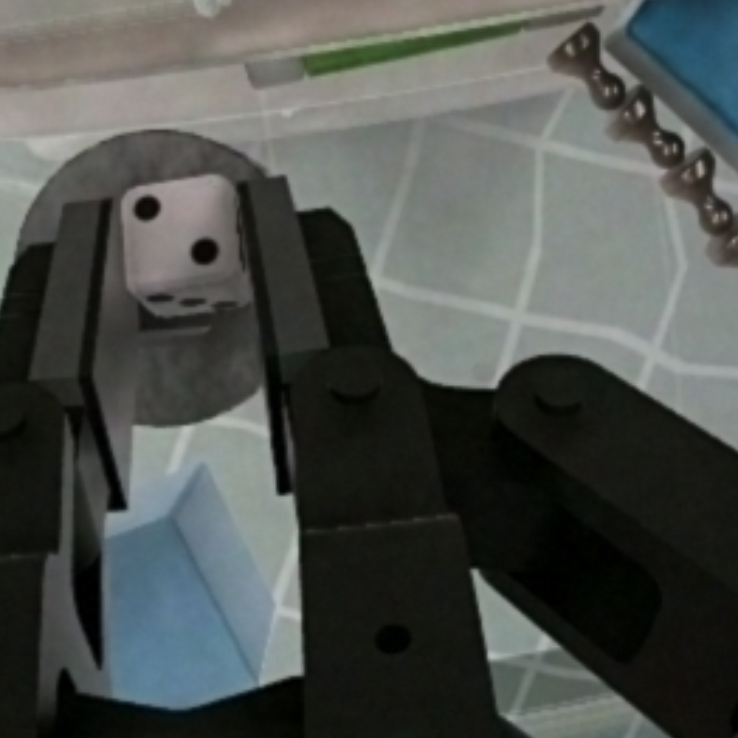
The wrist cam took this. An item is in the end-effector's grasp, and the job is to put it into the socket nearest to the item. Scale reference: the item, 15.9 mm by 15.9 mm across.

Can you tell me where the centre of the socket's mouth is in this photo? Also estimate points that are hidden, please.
(155, 280)
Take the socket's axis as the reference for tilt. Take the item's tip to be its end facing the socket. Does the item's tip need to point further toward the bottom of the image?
No
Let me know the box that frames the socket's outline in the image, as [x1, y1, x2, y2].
[94, 218, 217, 340]
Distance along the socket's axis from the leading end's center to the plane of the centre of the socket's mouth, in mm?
Can't tell exactly when looking along the axis: about 3 to 19 mm. A look from the side would help.
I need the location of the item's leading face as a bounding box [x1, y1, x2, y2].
[148, 209, 257, 321]
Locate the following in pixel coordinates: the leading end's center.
(201, 265)
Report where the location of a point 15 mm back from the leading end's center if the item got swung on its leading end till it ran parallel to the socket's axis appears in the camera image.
(183, 273)
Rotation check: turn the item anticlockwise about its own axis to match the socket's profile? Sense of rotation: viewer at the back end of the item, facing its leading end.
No
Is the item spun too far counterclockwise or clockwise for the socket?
Counterclockwise
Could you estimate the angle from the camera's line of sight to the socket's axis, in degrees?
12.7°
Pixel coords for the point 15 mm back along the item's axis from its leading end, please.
(176, 231)
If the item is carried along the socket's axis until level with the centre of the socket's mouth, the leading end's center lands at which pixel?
(212, 259)
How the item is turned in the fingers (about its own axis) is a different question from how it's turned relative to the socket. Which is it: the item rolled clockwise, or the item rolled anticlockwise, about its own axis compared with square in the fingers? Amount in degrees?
Clockwise, 1.4°
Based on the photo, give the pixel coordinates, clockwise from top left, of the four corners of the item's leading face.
(148, 224), (247, 209), (257, 307), (153, 321)
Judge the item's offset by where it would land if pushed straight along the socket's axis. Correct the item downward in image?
Yes
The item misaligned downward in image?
No
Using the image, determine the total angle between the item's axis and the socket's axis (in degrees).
21.8°
